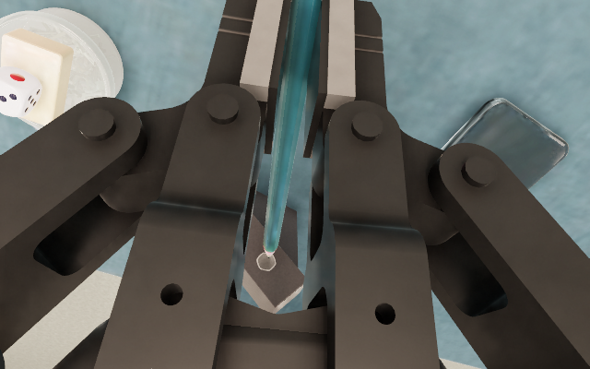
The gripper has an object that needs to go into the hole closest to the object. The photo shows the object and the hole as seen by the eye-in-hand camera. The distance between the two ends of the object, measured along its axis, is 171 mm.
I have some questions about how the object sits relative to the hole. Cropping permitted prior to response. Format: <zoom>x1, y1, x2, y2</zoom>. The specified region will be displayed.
<zoom>240, 210, 340, 310</zoom>
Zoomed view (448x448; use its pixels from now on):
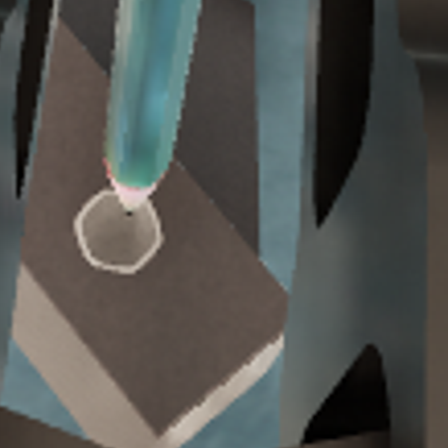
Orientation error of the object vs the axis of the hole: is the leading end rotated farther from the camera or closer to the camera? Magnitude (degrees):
Closer, 1°
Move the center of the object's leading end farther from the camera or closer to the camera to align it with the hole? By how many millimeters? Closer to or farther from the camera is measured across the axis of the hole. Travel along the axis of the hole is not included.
Closer, 0.3 mm
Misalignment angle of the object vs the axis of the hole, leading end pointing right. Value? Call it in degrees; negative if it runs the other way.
4
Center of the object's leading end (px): (129,213)
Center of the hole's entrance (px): (118,230)
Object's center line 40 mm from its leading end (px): (151,59)
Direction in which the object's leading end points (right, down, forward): [-0.11, 0.53, 0.84]
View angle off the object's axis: 22°
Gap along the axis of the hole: 5.8 mm
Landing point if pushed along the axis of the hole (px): (123,229)
